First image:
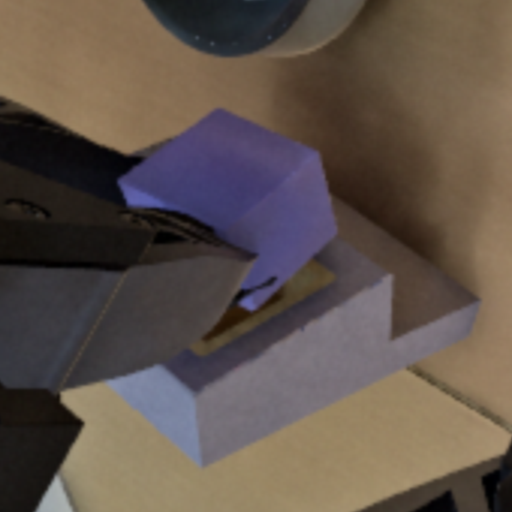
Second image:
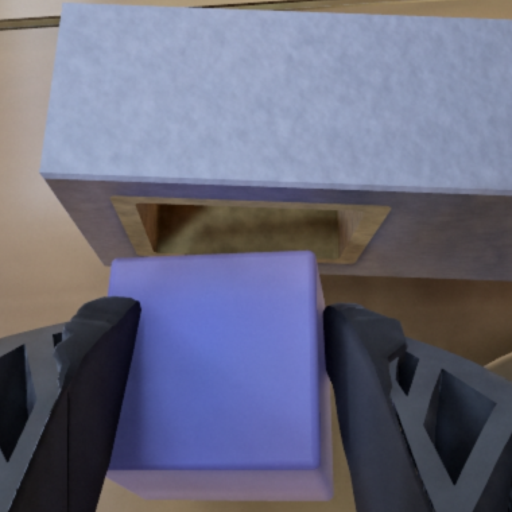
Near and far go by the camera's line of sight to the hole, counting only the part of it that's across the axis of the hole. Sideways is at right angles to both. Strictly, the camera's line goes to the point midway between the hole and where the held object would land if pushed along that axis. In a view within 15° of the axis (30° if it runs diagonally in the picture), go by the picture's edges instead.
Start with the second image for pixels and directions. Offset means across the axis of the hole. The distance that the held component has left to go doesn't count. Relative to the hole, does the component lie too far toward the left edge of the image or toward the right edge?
It lies too far toward the left edge.
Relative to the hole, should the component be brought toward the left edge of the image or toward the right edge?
It should be brought toward the right edge.
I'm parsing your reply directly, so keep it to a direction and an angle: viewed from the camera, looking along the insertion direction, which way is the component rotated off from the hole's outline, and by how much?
counterclockwise 10°
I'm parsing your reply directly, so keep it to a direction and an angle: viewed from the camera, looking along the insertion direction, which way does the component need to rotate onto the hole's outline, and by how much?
clockwise 10°
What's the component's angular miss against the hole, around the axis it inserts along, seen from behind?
10 degrees counterclockwise
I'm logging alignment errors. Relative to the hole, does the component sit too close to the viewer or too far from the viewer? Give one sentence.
It sits too far from the viewer.
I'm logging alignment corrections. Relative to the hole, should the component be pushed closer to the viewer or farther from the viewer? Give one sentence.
It should be pushed closer to the viewer.
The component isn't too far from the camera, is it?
Yes, it is.
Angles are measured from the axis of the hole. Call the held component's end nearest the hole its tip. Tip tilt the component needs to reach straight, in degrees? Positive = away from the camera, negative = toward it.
-11°
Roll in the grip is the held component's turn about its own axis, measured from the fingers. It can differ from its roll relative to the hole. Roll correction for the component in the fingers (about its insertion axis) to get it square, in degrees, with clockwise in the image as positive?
10°
